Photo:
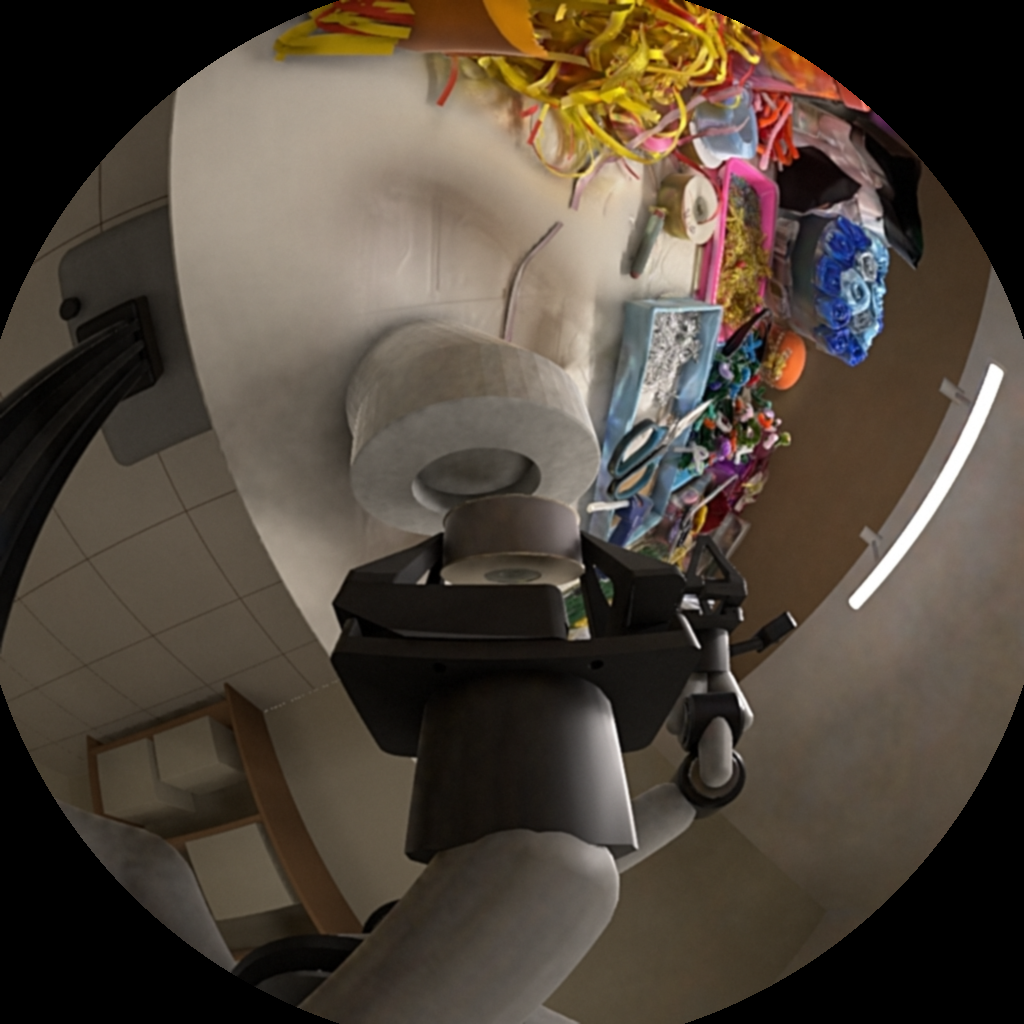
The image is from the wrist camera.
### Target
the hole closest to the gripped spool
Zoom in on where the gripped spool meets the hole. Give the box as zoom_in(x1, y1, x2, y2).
zoom_in(320, 380, 670, 730)
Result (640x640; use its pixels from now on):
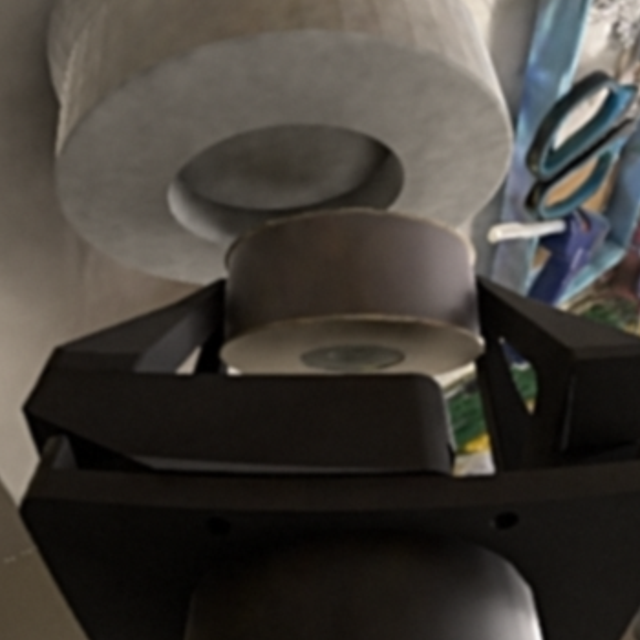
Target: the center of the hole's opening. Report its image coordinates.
(287, 195)
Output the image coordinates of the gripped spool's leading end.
(349, 265)
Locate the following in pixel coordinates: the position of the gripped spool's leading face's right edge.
(473, 262)
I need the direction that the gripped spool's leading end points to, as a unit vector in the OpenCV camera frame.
[-0.02, -0.91, 0.41]
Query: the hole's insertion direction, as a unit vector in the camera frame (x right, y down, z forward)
[-0.14, -0.89, 0.44]
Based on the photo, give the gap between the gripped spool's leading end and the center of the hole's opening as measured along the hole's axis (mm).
26.8
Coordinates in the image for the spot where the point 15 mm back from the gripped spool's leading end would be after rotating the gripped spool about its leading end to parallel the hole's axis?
(357, 316)
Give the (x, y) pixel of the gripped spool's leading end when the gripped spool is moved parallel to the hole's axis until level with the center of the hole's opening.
(337, 183)
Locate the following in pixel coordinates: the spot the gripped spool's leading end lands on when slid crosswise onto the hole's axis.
(297, 277)
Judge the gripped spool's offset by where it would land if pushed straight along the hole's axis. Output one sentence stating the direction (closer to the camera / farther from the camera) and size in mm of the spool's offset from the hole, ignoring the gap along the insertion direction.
The spool is 3.1 mm closer to the camera.
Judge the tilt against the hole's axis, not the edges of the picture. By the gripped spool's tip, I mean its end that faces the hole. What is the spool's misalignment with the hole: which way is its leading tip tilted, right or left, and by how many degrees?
Right, 7 degrees
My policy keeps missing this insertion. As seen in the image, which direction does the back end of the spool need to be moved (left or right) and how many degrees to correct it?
Right, 7 degrees
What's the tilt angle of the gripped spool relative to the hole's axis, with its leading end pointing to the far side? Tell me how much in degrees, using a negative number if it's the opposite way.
-2
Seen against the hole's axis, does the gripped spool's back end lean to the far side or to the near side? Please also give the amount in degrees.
2° to the far side
